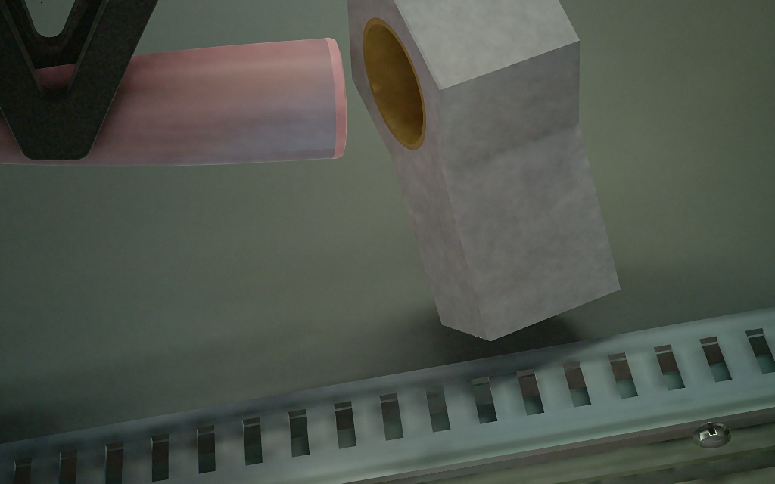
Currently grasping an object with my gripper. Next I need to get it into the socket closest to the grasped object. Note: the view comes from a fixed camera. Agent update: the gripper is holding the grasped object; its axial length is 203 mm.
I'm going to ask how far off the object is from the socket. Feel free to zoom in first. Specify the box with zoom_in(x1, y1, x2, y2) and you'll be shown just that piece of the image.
zoom_in(50, 0, 510, 460)
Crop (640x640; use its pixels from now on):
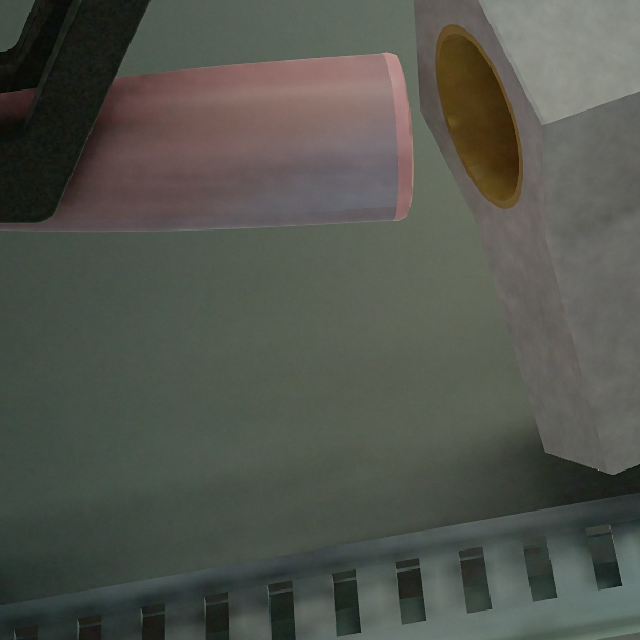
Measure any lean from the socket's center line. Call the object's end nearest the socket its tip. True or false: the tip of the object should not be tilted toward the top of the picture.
False
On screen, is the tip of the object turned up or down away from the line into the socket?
down
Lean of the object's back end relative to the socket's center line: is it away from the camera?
Yes
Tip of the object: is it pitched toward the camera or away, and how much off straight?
Toward, 10°
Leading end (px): [406, 138]
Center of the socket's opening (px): [478, 117]
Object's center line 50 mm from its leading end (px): [104, 143]
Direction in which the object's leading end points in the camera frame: [0.98, -0.03, 0.17]
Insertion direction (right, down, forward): [0.88, -0.33, 0.33]
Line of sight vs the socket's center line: 69 degrees
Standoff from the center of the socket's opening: 13.2 mm
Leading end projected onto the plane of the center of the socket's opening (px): [477, 113]
